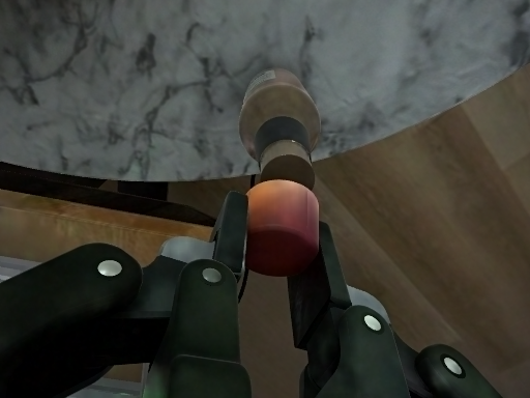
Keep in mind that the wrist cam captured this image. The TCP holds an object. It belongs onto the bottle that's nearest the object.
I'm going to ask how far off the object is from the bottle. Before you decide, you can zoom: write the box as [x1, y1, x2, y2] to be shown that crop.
[210, 140, 400, 330]
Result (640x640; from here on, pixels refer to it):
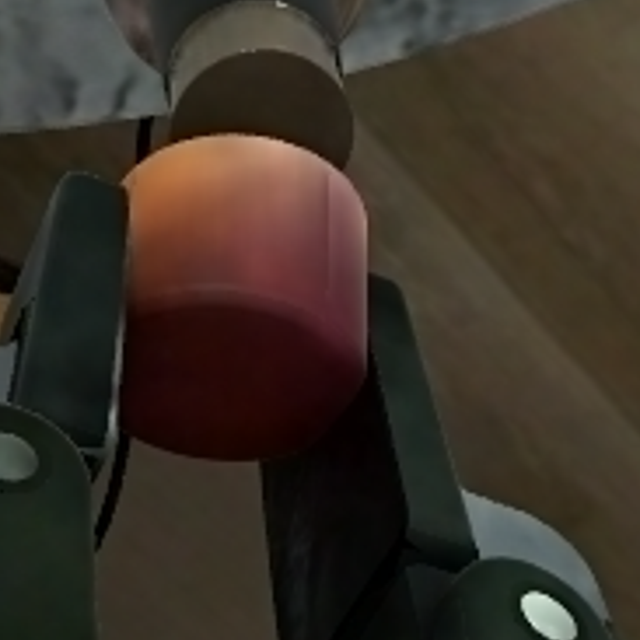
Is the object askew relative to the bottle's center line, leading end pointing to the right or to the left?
right
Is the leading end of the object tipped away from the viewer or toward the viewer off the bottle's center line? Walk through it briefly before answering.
Leading end at [237, 227]
10 mm back along its center line: [230, 307]
If it were straight, that would be at [241, 278]
The difference has a component of 30.3 px away from the viewer
At about 9.5 px/mm, that's 30.3 / 9.5 = 3.2 mm
Its tail end leans asin(3.2 / 10) = 19° that way, so its leading end points toward the viewer
Answer: toward
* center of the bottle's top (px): [261, 137]
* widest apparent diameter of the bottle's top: 185 px
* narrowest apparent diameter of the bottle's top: 169 px
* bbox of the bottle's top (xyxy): [169, 48, 353, 220]
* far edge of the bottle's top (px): [271, 219]
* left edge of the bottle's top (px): [169, 148]
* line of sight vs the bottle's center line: 23°
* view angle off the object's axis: 47°
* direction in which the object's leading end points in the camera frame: [0.09, -0.71, 0.70]
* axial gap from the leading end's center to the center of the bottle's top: 22.4 mm
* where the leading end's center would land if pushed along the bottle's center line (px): [229, 137]
